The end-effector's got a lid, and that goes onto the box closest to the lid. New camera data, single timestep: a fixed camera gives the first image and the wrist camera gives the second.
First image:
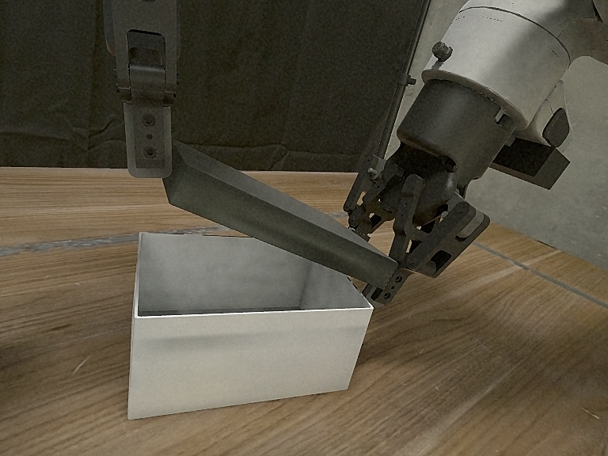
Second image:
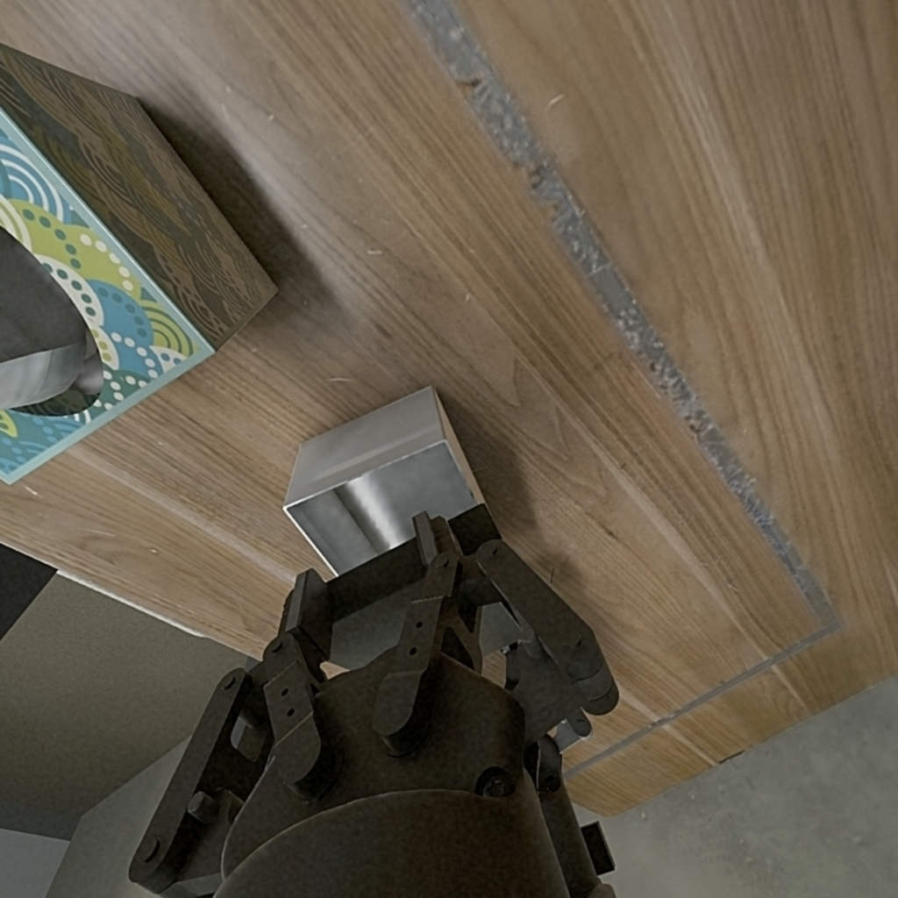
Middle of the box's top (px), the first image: (251, 268)
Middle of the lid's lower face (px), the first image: (267, 224)
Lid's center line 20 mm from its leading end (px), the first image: (279, 200)
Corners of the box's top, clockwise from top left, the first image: (138, 231), (317, 239), (375, 309), (134, 318)
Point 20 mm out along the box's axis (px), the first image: (255, 244)
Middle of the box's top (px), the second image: (416, 558)
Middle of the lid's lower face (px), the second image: (434, 601)
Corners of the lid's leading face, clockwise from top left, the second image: (281, 604), (484, 500), (532, 599), (402, 665)
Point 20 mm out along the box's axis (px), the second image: (419, 579)
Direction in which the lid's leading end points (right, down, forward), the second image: [-0.35, -0.69, 0.63]
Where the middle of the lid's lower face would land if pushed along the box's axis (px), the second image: (429, 562)
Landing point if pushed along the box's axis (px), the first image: (259, 264)

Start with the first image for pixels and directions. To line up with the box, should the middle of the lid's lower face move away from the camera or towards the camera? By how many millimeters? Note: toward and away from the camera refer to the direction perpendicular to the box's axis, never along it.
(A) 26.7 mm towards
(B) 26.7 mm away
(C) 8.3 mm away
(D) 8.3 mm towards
D

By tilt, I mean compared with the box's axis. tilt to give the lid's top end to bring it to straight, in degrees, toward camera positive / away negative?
+12°

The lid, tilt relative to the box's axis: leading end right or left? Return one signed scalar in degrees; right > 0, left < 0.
-16

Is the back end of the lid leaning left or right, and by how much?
Right, 16°

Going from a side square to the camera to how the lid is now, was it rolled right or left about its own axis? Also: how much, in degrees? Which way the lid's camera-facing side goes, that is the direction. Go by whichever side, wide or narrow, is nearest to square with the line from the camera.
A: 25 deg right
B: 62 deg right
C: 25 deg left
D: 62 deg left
A

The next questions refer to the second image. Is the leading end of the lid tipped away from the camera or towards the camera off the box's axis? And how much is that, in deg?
Towards, 17 deg

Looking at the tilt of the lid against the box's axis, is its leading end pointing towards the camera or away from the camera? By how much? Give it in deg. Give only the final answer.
Towards, 17 deg
